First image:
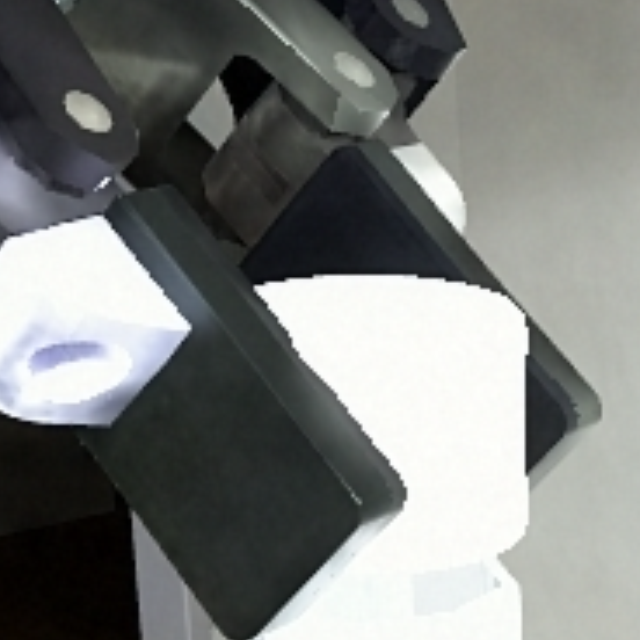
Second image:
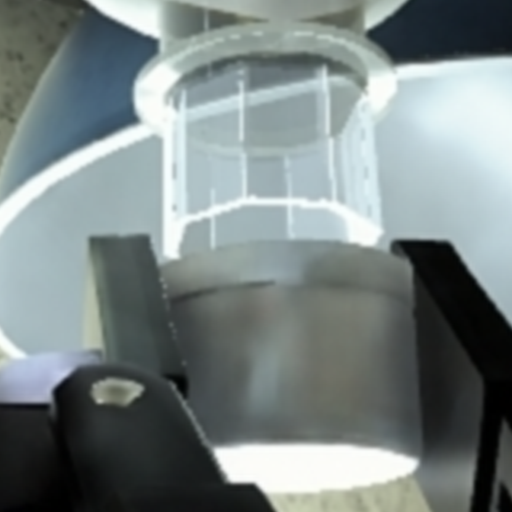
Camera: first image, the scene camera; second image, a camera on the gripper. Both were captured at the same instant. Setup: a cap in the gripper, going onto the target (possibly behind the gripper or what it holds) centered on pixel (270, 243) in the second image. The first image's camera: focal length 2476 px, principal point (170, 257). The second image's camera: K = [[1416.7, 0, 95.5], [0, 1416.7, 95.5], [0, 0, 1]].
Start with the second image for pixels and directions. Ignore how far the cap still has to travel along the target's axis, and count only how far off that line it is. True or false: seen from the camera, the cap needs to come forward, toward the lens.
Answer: False

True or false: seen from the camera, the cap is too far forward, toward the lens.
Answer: True

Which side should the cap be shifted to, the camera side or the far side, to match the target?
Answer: The far side, 1.9 mm.

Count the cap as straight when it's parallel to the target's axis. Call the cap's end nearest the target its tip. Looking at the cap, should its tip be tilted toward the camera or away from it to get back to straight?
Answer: away
